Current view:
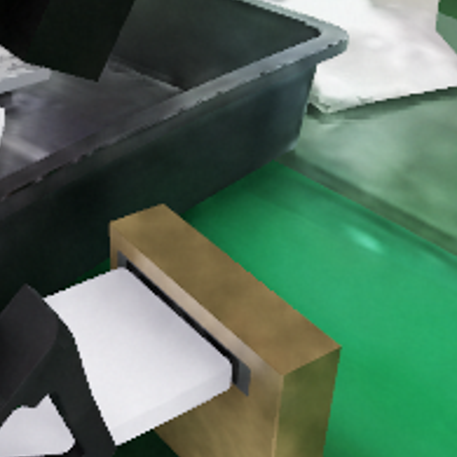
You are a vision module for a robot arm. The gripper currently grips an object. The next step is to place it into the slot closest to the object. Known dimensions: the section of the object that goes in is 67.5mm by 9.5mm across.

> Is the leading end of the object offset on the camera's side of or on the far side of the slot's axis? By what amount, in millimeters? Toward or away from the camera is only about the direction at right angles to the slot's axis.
Far side, 1.5 mm
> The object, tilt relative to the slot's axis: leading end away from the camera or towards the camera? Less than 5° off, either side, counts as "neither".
neither
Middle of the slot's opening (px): (178, 318)
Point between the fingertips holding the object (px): (43, 400)
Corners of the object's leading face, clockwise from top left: (125, 266), (234, 364), (233, 385), (125, 286)
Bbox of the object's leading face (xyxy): [125, 266, 234, 385]
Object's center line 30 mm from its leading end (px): (103, 355)
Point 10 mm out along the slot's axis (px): (154, 328)
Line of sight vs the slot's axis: 63°
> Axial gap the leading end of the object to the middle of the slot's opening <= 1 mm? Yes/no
Yes
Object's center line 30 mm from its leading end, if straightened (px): (102, 354)
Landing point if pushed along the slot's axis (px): (177, 322)
